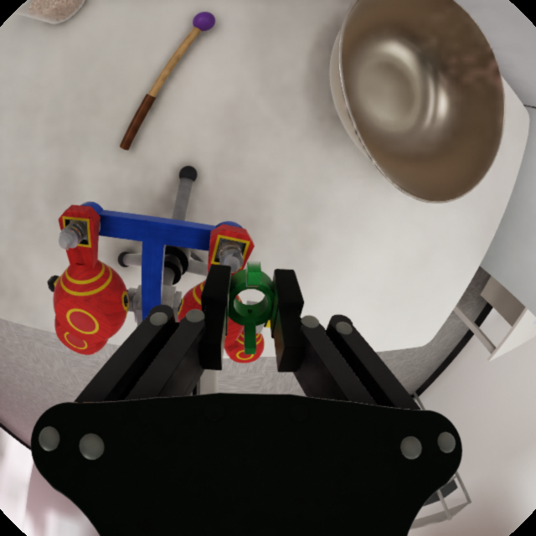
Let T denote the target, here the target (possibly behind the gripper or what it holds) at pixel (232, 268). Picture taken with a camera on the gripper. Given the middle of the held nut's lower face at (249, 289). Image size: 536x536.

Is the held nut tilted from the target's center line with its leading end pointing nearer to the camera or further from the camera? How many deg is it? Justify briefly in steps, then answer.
If it were straight, the held nut would be seen about 38° from end-on
It's seen about 29° from end-on
Its back end leans 38 - 29 = 9° nearer to the camera, so its leading end points further from the camera
=> further, 9°

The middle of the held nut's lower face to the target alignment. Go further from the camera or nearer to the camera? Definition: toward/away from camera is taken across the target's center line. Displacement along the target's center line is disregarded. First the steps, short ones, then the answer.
Leading end at (249, 289), target at (232, 268)
Gap along the axis ≈ 18.8 mm
Pushed straight on, it lands at (245, 264)
Its miss has a component of 2.7 px nearer to the camera
Scale that way ≈ 1.94 px/mm
Offset = 2.7 / 1.94 = 1.4 mm
=> further

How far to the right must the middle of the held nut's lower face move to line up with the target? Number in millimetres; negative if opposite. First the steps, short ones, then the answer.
Leading end at (249, 289), target at (232, 268)
Gap along the axis ≈ 18.8 mm
Pushed straight on, it lands at (245, 264)
Its miss has a component of 13.9 px to the right
Scale that way ≈ 2.28 px/mm
Offset = 13.9 / 2.28 = 6.1 mm
=> -6.1

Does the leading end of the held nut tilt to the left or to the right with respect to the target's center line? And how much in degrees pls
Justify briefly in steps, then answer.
Leading end at (249, 289)
10 mm back along its center line: (250, 304)
If it were straight, that would be at (253, 307)
The difference has a component of 1.7 px to the left
At about 2.93 px/mm, that's 1.7 / 2.93 = 0.6 mm
Its back end leans asin(0.6 / 10) = 3° that way, so its leading end points to the right
=> right, 3°

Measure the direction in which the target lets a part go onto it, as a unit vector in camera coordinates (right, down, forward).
[-0.16, -0.53, 0.83]

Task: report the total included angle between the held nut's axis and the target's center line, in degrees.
9°
